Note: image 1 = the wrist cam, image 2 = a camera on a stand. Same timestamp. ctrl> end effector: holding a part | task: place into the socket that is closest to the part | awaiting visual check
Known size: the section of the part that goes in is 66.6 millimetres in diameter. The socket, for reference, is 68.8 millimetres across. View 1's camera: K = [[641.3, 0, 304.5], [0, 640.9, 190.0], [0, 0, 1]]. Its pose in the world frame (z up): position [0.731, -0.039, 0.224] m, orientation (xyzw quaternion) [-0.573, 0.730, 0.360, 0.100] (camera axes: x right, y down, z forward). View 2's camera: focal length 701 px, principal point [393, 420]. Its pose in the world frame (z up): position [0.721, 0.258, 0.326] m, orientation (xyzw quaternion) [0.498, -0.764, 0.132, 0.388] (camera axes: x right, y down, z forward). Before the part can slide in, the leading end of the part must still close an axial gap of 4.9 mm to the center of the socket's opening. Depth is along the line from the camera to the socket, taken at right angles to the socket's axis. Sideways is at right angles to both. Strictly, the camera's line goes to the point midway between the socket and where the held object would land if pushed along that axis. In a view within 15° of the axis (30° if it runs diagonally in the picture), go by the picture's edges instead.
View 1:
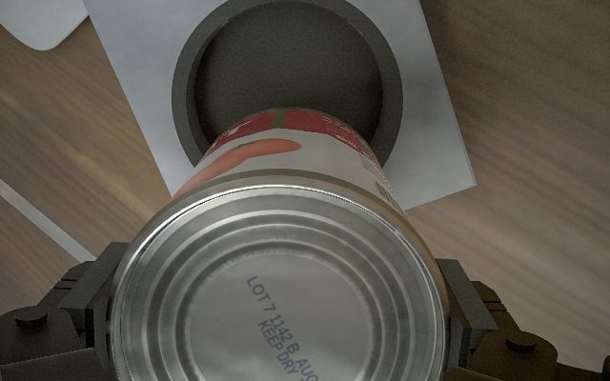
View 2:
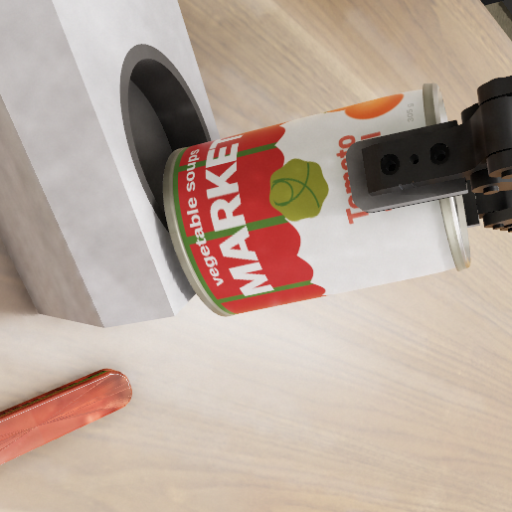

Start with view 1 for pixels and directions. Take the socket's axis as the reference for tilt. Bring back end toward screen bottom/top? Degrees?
Toward screen bottom, 2°
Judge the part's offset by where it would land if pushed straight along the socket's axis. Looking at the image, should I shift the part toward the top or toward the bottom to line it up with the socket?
Shift it toward the top of the image.
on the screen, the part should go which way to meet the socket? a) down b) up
b
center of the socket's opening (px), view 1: [287, 107]
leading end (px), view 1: [290, 203]
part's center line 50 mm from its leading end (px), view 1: [286, 253]
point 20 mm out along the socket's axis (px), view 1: [285, 117]
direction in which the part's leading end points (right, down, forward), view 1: [0.00, -0.25, 0.97]
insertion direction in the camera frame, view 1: [0.00, -0.28, 0.96]
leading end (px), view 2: [206, 235]
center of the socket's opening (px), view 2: [178, 154]
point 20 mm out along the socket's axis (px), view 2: [224, 143]
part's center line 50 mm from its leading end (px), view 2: [324, 208]
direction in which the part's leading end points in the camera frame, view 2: [-0.97, 0.16, 0.19]
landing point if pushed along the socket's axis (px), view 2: [195, 237]
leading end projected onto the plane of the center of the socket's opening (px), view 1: [290, 199]
